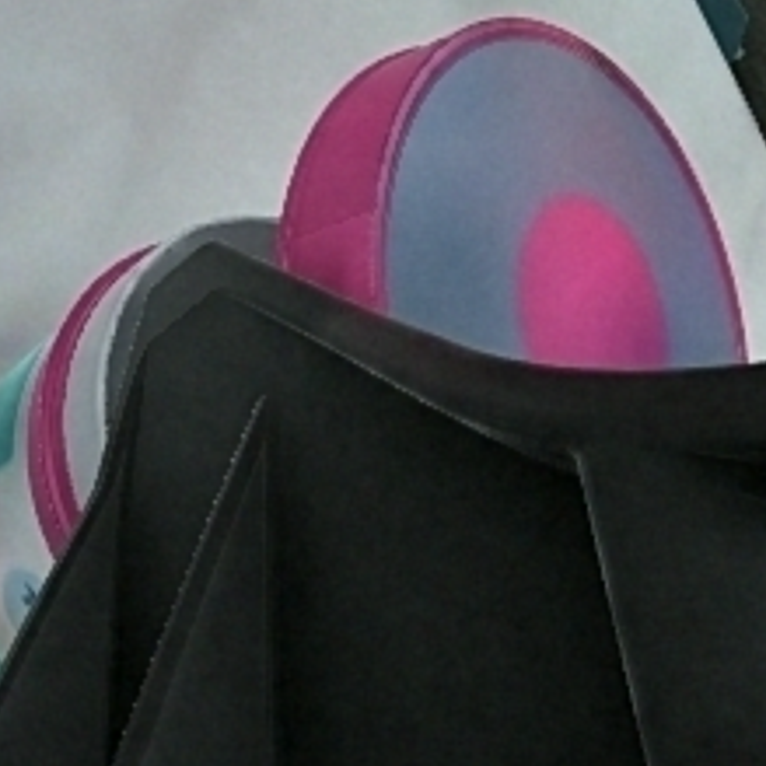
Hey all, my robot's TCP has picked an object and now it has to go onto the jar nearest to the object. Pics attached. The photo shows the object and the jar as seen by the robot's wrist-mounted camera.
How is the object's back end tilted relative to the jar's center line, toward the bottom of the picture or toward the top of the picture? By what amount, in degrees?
10 degrees down
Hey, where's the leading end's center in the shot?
[515, 339]
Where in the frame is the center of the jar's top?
[314, 432]
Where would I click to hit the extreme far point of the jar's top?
[456, 365]
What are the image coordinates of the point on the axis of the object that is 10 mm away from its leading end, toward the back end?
[583, 323]
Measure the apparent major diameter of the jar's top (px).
481
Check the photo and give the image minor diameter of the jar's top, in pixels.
361
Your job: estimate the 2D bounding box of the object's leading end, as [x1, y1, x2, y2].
[272, 47, 675, 647]
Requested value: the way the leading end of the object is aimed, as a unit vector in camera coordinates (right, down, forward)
[-0.80, 0.22, 0.56]
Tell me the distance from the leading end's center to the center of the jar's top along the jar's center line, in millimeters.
39.5
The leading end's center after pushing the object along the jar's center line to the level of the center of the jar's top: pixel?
[317, 431]
